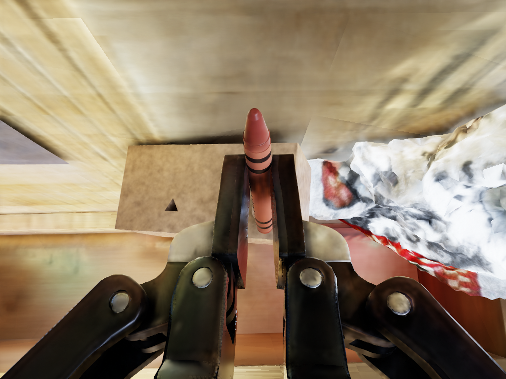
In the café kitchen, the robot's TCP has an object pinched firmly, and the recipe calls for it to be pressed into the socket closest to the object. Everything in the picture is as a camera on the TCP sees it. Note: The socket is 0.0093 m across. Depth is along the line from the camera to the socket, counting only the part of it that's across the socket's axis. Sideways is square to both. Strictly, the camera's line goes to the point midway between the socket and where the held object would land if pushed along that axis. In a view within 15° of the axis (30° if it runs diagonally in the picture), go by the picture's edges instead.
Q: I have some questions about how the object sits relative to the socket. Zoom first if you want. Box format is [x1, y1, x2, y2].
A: [200, 150, 300, 250]
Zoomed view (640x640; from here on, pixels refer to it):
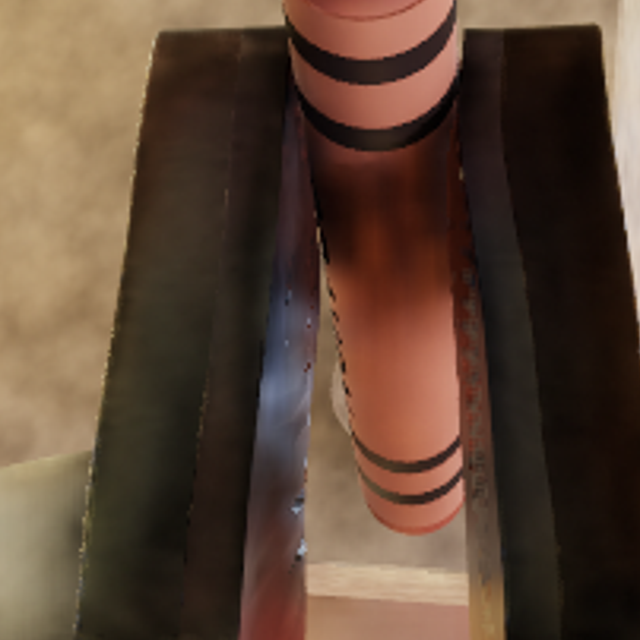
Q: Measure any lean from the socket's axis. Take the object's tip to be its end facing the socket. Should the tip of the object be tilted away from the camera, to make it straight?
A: No
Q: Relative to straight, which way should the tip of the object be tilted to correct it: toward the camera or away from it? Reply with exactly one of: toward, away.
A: toward
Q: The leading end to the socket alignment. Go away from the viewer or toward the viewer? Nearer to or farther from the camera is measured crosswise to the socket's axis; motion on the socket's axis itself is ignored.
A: away
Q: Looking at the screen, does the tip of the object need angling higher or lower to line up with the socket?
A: Higher
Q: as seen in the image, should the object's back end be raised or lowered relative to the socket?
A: it should be lowered.
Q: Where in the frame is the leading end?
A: (415, 489)
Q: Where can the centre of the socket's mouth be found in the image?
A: (390, 387)
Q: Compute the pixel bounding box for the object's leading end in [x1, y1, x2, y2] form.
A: [364, 441, 466, 537]
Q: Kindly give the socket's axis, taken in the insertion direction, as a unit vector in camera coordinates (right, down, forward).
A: [0.29, 0.21, 0.93]
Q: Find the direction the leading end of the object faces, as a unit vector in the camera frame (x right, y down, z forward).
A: [0.06, 0.43, 0.90]
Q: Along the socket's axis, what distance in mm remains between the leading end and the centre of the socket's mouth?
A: 3.5 mm
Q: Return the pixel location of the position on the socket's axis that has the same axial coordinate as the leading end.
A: (377, 379)
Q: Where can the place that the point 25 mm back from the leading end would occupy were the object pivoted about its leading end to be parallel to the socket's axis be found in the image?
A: (311, 444)
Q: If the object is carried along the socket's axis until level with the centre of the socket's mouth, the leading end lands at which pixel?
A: (427, 494)
